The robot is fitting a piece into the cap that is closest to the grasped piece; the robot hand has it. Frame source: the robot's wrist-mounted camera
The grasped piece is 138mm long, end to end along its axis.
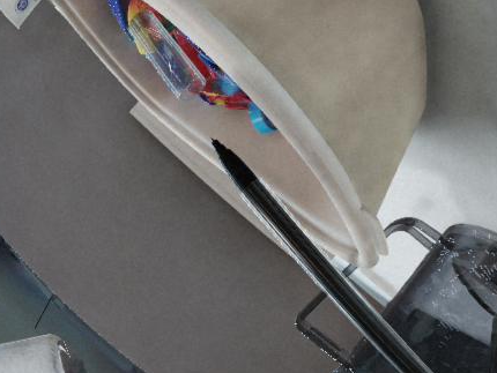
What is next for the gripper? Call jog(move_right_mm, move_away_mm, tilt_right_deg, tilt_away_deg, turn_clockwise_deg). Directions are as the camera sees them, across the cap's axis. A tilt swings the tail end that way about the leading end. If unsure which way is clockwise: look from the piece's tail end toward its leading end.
jog(4.4, 0.0, -1, 0, 0)
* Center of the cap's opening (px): (192,90)
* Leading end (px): (210,136)
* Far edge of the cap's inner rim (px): (195,94)
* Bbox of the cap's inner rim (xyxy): [181, 80, 203, 99]
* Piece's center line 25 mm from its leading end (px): (262,200)
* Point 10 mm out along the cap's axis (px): (210,112)
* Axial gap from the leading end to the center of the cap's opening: 16.2 mm
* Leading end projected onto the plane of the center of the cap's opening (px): (181,99)
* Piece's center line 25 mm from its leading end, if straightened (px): (261,200)
